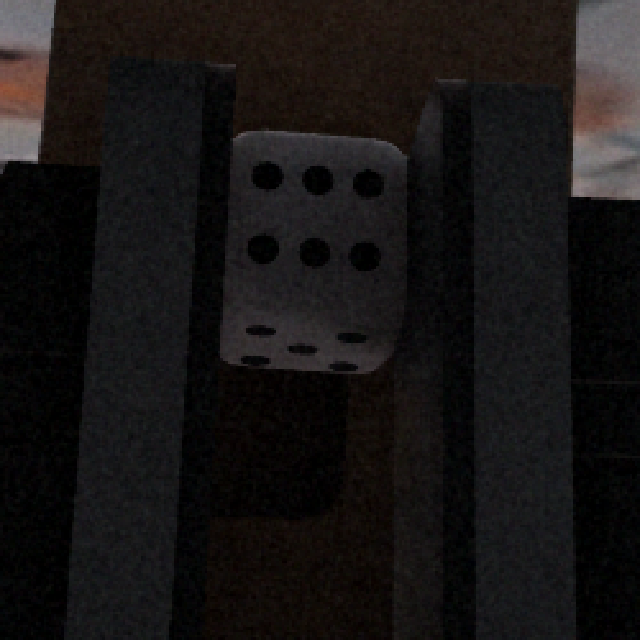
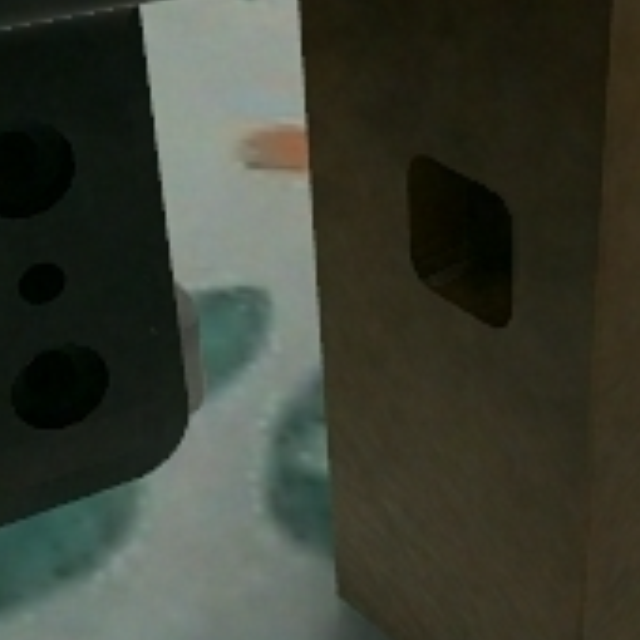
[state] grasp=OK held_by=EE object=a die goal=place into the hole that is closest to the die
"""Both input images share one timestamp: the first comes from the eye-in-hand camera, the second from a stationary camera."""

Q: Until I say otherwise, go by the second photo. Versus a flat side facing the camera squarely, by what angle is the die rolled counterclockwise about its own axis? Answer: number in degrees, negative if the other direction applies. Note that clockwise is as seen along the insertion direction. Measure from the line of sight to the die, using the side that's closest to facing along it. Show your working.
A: Across its leading end, its midline runs from (175, 264) to (191, 381)
Square to the camera, that would run from (160, 258) to (205, 390)
So it's rolled about 34° clockwise
Answer: -34

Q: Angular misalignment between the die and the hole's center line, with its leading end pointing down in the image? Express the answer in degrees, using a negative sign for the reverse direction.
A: +6

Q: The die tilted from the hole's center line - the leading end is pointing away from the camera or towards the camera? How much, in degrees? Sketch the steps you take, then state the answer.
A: If it were straight, the die would be seen about 66° from end-on
It's seen about 73° from end-on
Its rear end leans 73 - 66 = 7° away from the camera, so its leading end points towards the camera
Answer: towards, 7°

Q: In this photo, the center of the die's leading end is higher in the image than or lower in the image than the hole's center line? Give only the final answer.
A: higher

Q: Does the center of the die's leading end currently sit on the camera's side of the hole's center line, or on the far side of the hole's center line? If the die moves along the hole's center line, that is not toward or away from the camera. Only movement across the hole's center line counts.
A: far side

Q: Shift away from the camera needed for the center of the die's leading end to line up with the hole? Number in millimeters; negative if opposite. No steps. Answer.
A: -5.2
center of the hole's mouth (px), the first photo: (248, 421)
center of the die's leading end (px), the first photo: (300, 289)
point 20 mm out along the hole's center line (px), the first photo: (213, 327)
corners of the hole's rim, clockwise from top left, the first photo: (158, 326), (352, 331), (340, 520), (141, 513)
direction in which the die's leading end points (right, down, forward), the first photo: [-0.13, 0.33, 0.93]
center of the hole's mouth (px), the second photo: (459, 242)
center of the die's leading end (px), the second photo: (183, 324)
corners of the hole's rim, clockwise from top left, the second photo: (406, 144), (514, 202), (511, 340), (410, 277)
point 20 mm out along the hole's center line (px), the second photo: (278, 323)
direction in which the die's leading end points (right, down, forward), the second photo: [0.80, -0.30, 0.51]
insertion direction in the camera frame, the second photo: [0.69, -0.38, 0.61]
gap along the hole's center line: 25.3 mm
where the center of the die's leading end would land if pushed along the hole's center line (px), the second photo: (416, 224)
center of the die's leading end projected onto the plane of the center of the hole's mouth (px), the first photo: (331, 414)
